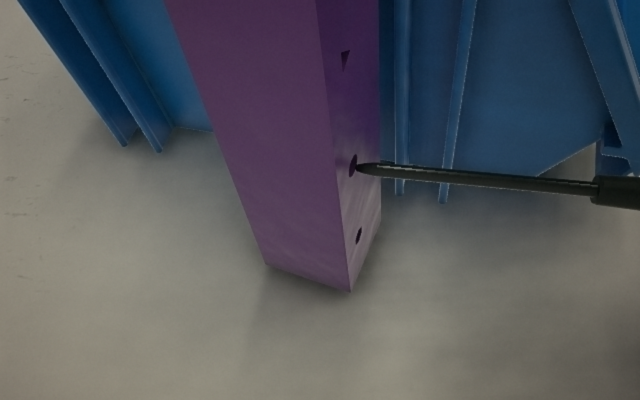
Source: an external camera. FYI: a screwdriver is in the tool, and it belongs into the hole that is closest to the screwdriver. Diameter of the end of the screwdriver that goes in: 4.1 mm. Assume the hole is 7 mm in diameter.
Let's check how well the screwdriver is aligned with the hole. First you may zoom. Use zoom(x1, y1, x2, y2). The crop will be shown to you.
zoom(340, 110, 460, 230)
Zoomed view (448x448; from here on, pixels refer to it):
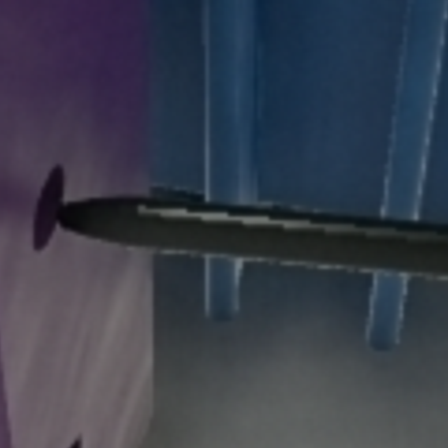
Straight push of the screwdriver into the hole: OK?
Not yet. Swing the screwdriver's rear end 9° toward the bottom of the picture and 8° toward the viewer, pivoting on its leading end. Then slide it straight in.
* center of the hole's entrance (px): (49, 208)
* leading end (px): (56, 215)
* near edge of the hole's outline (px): (36, 205)
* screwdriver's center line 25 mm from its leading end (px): (385, 245)
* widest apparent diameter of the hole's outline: 90 px
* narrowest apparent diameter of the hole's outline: 24 px
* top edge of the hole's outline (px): (60, 164)
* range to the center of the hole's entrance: 14.5 cm
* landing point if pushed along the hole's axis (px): (48, 212)
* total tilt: 12°
